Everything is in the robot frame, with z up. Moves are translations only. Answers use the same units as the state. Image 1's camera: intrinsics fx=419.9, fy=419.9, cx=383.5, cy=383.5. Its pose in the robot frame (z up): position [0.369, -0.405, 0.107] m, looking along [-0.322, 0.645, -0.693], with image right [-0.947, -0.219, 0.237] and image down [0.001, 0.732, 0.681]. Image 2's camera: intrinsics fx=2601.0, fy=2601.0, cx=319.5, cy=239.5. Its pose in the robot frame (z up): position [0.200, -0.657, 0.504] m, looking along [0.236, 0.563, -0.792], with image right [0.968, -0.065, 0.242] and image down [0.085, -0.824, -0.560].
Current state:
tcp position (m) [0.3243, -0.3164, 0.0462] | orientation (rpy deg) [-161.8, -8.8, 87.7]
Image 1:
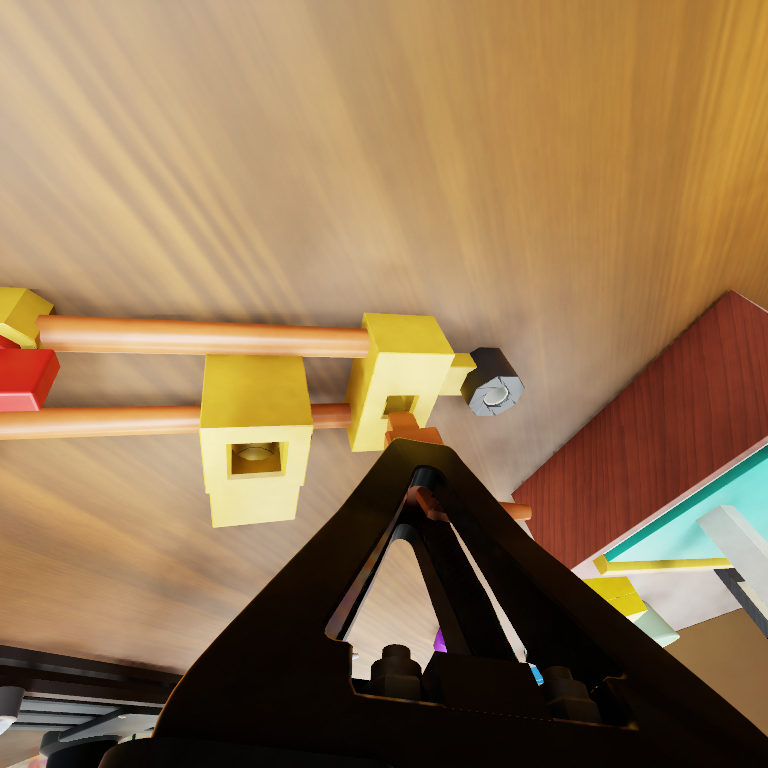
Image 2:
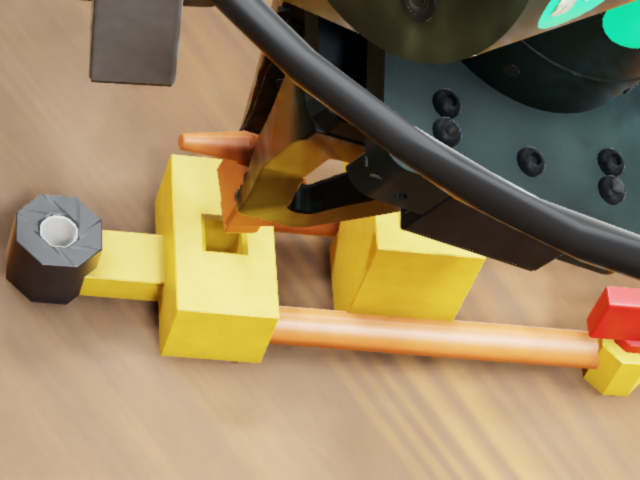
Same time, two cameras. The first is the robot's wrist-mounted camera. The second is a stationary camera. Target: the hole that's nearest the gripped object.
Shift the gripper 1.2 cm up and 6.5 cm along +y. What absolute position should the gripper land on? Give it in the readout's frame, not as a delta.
[0.3243, -0.2514, 0.0582]
